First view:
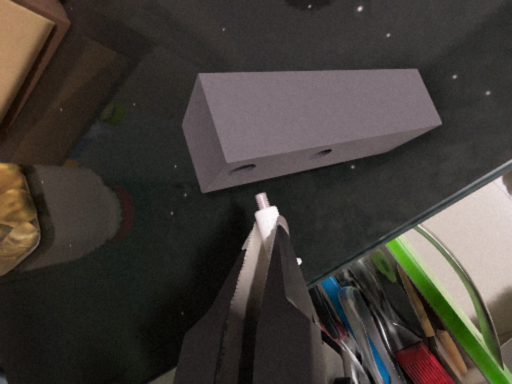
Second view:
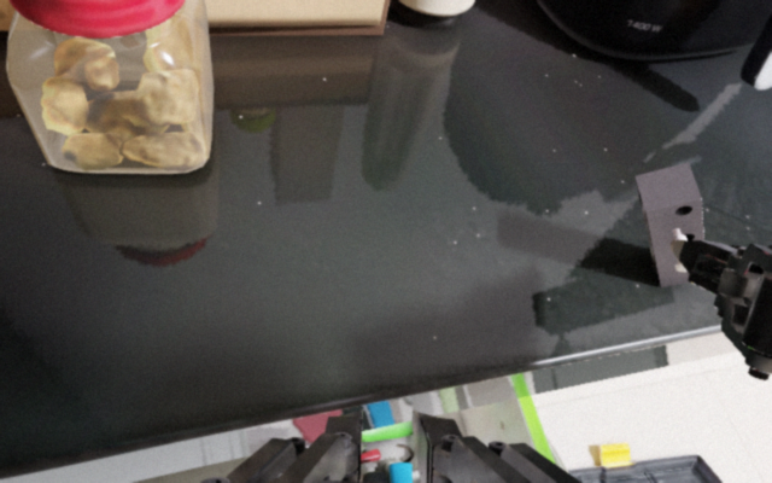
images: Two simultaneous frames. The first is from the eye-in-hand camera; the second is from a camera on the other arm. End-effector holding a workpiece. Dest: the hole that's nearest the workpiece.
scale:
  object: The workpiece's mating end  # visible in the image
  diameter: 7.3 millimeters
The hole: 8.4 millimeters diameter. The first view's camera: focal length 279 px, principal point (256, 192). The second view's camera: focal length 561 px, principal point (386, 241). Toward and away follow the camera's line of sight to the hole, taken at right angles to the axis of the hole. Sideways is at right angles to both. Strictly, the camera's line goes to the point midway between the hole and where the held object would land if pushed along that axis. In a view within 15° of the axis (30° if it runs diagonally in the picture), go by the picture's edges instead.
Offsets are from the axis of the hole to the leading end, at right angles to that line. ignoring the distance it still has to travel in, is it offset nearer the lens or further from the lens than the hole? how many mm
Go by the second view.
further from the lens, 5.6 mm
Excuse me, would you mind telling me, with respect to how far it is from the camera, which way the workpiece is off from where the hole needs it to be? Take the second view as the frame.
Too far from the camera
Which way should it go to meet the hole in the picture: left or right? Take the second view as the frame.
Right
